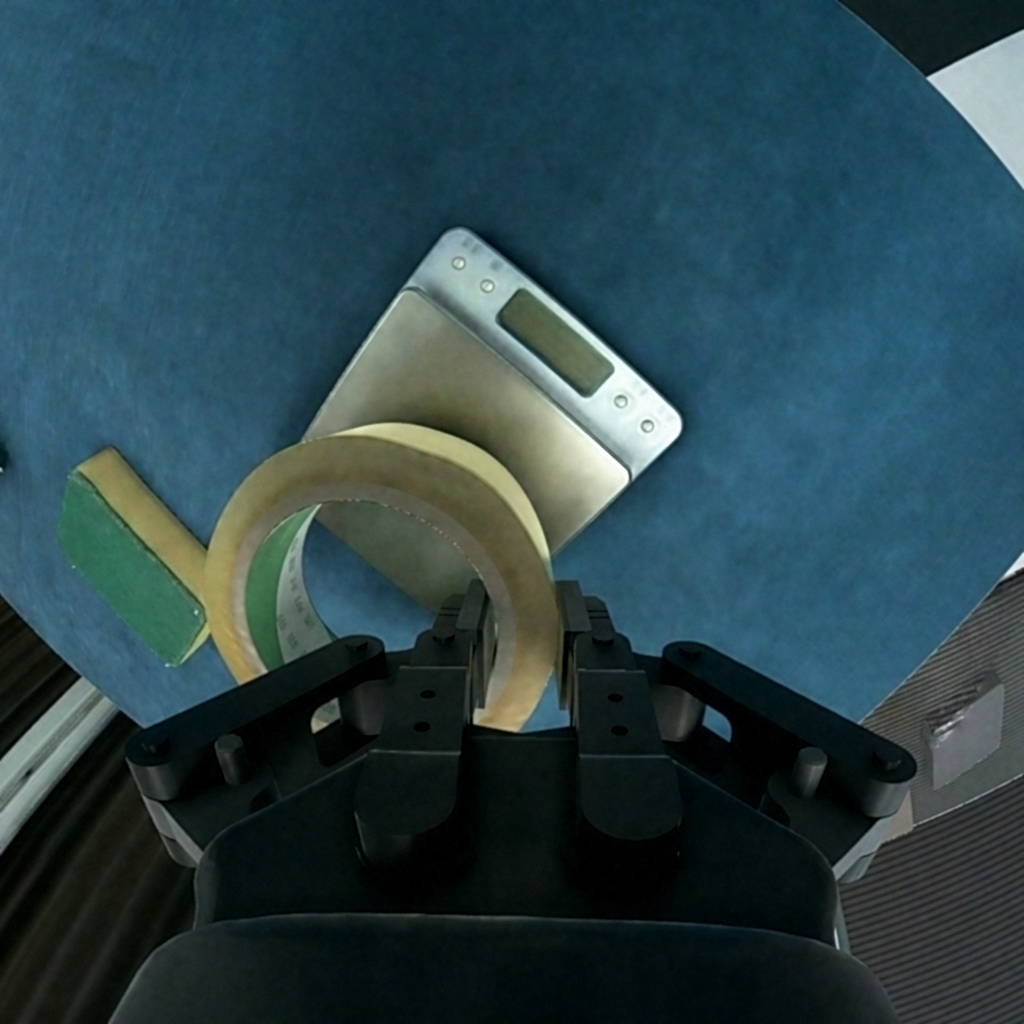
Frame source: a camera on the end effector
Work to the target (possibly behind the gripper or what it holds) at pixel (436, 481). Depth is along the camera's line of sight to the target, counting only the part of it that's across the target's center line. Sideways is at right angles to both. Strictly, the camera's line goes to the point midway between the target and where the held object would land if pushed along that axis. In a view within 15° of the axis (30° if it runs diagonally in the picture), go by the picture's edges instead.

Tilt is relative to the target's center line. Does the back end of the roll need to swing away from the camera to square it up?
Yes
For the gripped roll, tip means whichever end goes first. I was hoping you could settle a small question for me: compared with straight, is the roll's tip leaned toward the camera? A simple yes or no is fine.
No
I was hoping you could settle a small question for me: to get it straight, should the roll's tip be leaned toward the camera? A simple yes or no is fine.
Yes
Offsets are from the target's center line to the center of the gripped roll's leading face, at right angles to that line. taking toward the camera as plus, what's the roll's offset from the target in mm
-30.0 mm
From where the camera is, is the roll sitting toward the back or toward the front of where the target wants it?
back
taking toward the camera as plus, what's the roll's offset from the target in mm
-30.0 mm
